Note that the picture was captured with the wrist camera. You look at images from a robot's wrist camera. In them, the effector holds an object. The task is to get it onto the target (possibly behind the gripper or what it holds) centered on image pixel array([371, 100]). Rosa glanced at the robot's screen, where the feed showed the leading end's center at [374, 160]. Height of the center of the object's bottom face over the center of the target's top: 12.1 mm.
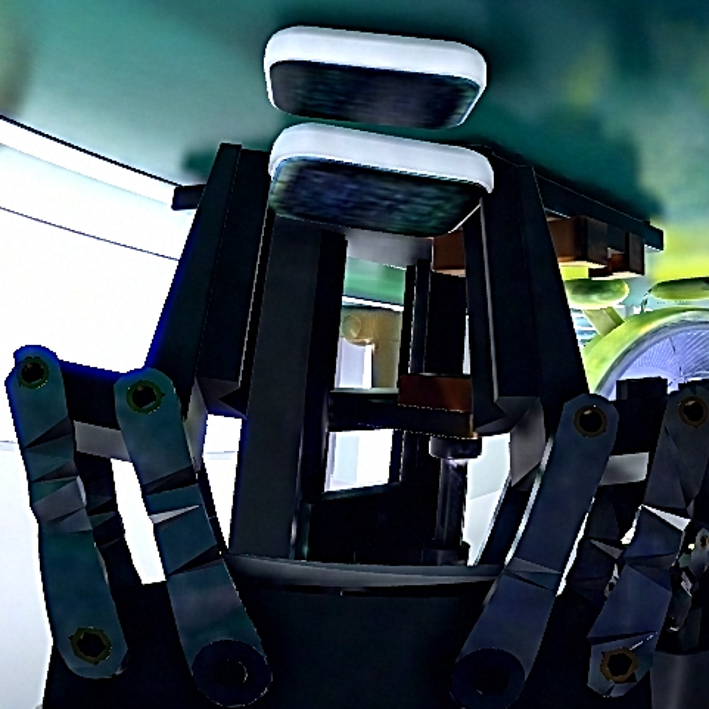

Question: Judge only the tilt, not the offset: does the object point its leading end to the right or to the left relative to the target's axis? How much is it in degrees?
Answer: 1° left
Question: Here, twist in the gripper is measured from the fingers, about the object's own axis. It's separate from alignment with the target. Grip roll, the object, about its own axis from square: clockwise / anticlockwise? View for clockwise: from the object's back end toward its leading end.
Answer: clockwise
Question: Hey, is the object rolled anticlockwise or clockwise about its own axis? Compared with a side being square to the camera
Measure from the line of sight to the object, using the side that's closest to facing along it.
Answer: clockwise
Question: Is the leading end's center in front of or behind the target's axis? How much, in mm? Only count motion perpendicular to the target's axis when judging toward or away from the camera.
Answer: 7.0 mm behind
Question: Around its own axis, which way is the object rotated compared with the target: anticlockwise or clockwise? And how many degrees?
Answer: 9° clockwise
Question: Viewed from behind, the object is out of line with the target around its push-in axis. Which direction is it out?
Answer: Clockwise
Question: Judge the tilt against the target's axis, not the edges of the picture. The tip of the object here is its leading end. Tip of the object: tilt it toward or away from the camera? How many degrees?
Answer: Toward, 11°
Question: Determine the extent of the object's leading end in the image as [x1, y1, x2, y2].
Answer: [276, 112, 484, 198]
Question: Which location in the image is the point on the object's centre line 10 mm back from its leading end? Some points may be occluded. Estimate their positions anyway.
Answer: [372, 200]
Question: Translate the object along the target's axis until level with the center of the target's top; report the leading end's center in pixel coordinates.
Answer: [378, 111]
